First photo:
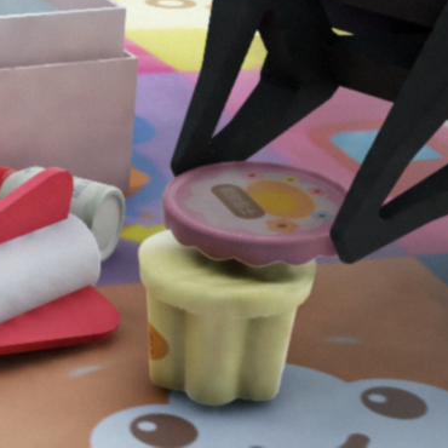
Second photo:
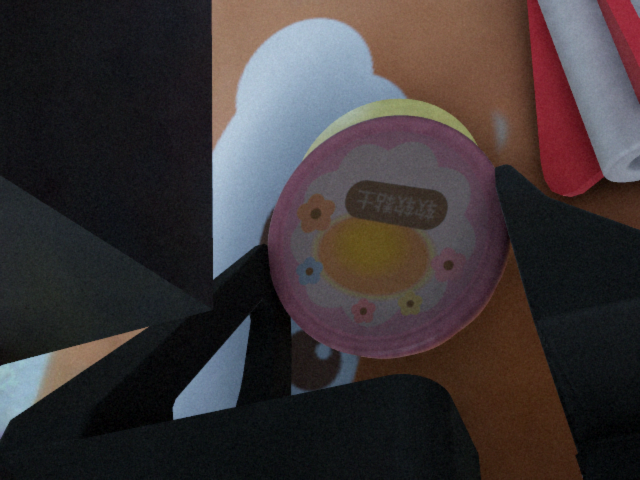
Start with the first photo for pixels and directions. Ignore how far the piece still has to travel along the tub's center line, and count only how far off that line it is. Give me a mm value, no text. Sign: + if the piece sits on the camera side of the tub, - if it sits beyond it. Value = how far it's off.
-12.2

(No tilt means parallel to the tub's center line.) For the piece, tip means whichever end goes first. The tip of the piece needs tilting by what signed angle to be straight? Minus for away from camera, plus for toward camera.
+3°

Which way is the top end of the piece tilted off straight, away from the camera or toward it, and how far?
Toward the camera, 3 degrees

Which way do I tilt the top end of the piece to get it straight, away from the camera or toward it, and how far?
Away from the camera, 3 degrees

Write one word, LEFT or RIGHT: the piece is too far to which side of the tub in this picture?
RIGHT

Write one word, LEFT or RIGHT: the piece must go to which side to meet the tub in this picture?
LEFT
